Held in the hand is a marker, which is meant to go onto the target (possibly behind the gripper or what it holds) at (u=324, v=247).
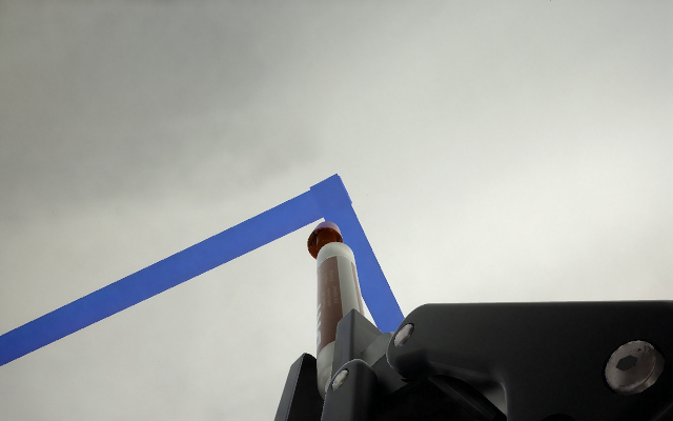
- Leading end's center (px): [335, 259]
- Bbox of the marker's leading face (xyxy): [316, 241, 354, 276]
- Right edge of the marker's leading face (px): [353, 260]
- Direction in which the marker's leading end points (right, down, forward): [-0.04, -0.29, 0.96]
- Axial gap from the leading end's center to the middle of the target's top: 17.2 mm
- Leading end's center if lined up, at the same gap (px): [323, 258]
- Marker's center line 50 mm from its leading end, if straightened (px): [331, 302]
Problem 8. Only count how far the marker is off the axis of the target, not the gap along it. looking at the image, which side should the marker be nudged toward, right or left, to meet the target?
left
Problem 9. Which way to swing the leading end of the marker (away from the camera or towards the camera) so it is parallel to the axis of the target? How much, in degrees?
Away, 4°
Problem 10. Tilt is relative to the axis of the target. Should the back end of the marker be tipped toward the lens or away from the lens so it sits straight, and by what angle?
Toward the lens, 4°
